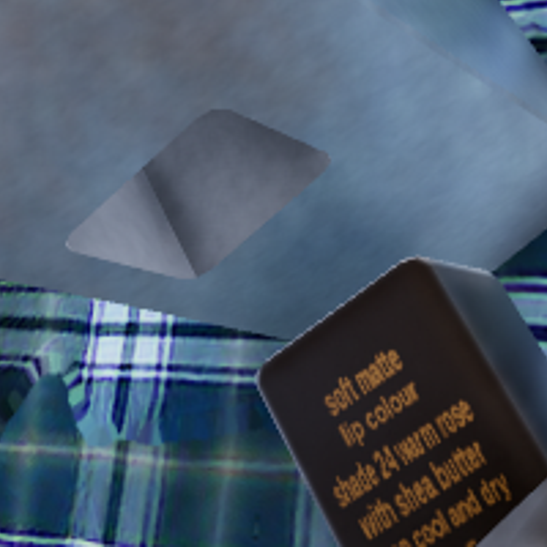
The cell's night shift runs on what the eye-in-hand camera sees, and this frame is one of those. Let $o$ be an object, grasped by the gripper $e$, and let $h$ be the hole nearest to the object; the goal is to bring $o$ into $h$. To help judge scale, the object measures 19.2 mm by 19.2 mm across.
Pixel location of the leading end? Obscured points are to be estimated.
(373, 315)
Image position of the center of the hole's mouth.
(204, 200)
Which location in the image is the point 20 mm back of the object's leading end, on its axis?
(486, 514)
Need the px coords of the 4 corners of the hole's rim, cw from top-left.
(55, 247), (213, 102), (339, 158), (196, 282)
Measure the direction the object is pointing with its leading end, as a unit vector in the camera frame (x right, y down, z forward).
[-0.47, -0.79, 0.38]
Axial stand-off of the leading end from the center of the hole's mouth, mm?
16.4 mm
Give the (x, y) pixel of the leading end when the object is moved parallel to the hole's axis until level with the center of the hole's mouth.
(295, 178)
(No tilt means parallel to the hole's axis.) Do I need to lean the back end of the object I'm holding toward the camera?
Yes.
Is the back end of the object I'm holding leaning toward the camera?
No.
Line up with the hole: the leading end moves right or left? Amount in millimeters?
left, 8.6 mm
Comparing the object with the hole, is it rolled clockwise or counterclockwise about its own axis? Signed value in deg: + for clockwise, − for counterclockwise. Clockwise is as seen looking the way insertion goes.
+0.8
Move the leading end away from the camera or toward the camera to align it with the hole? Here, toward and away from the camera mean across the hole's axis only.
toward
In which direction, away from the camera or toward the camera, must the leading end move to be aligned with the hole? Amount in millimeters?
toward, 4.3 mm
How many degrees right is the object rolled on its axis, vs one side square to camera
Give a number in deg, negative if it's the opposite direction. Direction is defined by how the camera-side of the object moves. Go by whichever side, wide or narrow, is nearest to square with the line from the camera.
-21.2
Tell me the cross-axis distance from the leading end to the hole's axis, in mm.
9.6 mm
